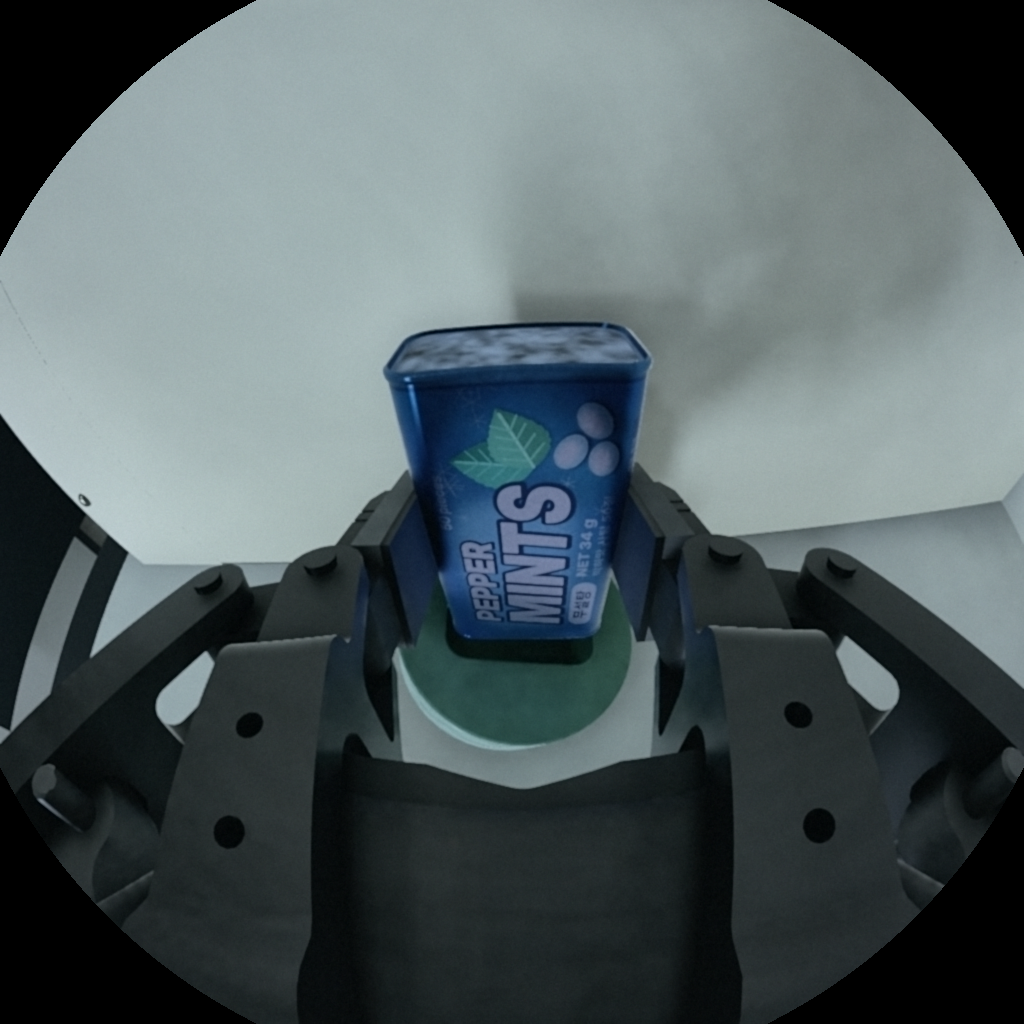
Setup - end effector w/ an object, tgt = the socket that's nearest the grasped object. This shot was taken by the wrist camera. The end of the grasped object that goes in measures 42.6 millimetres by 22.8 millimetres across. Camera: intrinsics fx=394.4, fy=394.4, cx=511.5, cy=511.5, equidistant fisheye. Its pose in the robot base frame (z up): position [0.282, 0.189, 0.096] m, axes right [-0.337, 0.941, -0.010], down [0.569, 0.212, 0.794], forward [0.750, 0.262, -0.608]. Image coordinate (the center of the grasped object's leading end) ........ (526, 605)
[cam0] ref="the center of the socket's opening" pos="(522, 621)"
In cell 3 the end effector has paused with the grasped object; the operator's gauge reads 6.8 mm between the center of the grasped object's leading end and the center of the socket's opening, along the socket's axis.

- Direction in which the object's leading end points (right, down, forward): [0.03, 0.72, 0.69]
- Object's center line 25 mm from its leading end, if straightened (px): (552, 565)
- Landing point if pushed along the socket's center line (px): (520, 614)

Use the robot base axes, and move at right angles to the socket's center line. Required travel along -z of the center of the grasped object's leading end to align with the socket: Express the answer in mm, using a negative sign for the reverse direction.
-2.3

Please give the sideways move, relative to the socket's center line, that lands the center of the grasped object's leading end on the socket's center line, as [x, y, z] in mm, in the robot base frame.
[0.0, 0.4, 2.3]

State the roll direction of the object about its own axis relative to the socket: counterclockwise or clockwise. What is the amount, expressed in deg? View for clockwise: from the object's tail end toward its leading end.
1 deg clockwise

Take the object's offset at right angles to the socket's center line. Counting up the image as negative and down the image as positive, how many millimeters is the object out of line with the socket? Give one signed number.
-2.3 mm

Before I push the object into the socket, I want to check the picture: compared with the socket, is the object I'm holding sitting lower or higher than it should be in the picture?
higher

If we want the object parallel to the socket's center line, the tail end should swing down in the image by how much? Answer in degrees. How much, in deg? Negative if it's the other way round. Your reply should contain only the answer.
9

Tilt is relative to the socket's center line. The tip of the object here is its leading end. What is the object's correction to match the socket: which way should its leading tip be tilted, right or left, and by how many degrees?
Left, 14 degrees

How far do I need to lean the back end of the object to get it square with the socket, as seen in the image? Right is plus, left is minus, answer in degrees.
14°

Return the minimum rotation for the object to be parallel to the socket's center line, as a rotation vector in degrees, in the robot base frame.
[-1, 9, -14]

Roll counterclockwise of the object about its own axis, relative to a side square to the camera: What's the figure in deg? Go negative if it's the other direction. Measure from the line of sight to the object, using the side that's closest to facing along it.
0

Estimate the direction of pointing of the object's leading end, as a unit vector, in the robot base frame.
[0.92, 0.36, 0.15]

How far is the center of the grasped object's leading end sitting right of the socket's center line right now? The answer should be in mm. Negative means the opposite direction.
-0.3
